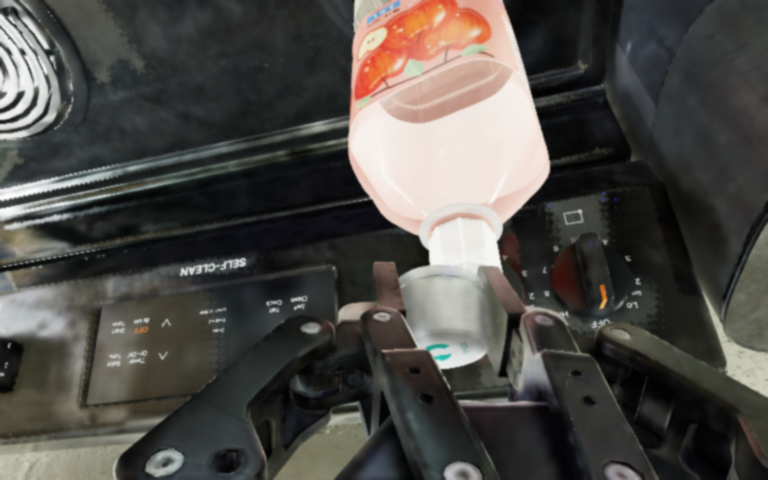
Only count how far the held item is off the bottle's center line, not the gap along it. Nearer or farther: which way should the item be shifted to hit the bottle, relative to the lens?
Farther
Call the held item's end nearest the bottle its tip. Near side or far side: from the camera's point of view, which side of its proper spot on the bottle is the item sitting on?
Near side
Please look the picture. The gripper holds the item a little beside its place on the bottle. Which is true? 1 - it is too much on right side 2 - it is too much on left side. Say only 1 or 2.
2
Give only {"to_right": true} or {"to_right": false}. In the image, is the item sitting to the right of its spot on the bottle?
{"to_right": false}
